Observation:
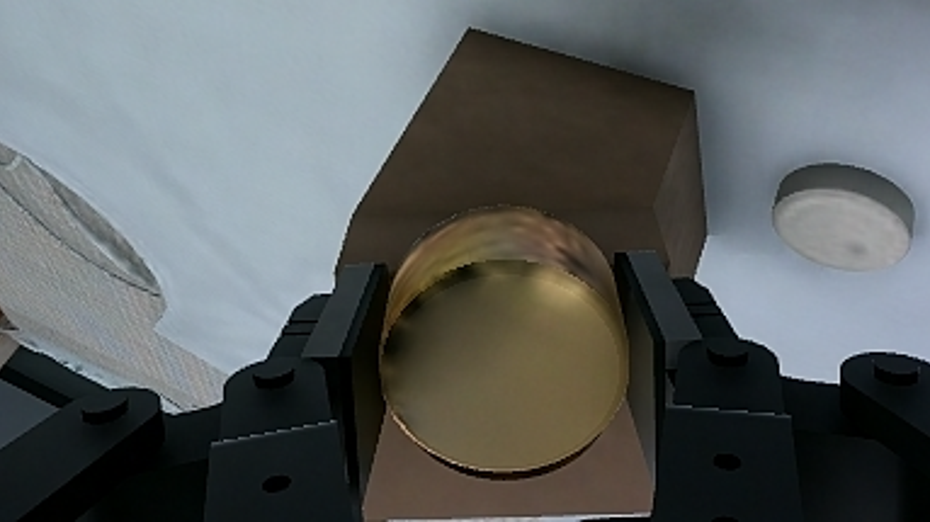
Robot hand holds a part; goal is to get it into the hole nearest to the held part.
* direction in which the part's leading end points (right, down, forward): [-0.02, -0.33, 0.94]
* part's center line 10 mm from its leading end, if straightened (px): [503, 344]
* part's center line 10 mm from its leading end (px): [504, 341]
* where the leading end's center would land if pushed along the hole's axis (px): [503, 289]
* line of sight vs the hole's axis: 41 degrees
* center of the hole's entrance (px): [505, 399]
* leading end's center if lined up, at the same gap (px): [505, 419]
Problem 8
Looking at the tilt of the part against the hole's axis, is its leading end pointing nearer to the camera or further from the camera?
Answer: further
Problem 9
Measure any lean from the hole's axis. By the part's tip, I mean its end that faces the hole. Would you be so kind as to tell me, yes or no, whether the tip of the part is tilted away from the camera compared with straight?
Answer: Yes
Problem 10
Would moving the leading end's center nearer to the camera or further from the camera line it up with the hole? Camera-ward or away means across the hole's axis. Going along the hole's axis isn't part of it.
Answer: further
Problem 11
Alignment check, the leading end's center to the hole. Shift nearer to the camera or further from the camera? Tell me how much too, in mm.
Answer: 25.2 mm further
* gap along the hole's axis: 5.5 mm
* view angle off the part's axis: 33 degrees
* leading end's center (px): [503, 307]
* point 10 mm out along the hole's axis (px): [505, 437]
